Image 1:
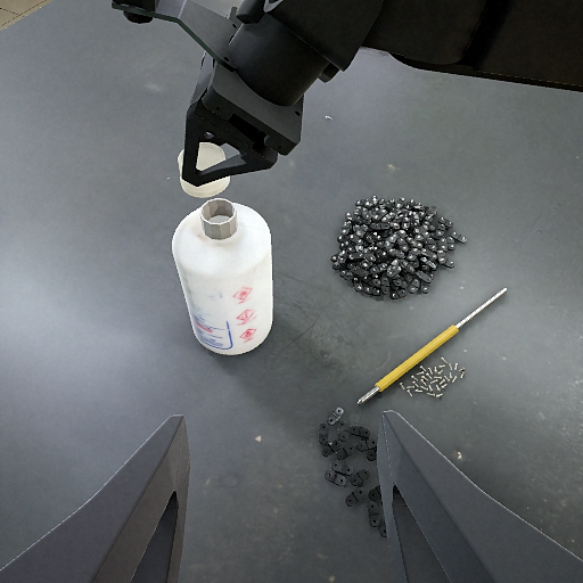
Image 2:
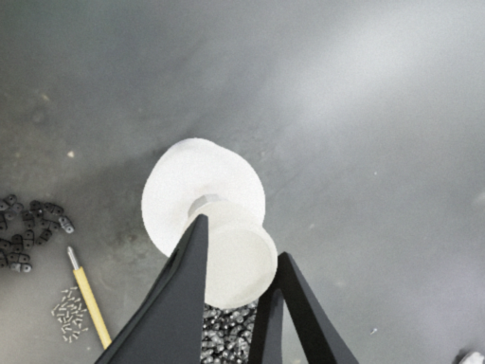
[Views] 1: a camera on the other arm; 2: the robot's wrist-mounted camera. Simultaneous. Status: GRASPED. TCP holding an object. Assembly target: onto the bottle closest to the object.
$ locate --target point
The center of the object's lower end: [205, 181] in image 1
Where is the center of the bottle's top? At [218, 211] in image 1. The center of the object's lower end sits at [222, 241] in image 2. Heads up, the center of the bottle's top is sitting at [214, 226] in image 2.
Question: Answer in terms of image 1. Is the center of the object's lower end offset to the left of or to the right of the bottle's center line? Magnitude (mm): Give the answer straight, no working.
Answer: left, 6.8 mm

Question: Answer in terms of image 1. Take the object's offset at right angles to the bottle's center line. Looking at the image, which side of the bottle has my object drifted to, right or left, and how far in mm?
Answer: Left, 6.8 mm

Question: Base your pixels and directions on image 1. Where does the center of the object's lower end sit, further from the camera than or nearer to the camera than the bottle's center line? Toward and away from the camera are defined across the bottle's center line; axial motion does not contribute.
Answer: nearer

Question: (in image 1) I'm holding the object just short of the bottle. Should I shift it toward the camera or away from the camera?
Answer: I should shift it away from the camera.

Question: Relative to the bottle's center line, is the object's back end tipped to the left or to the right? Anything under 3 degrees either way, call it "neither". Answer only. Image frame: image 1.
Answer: neither
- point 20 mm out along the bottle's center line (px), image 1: [215, 194]
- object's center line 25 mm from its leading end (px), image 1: [201, 156]
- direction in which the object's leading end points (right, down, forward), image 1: [-0.01, 0.59, 0.81]
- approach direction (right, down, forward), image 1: [-0.02, 0.58, 0.82]
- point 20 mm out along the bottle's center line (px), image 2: [219, 239]
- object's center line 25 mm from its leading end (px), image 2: [234, 267]
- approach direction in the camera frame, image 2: [-0.23, -0.20, 0.95]
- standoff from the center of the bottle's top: 39.9 mm
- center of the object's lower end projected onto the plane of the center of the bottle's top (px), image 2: [211, 215]
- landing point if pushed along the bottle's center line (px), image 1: [210, 215]
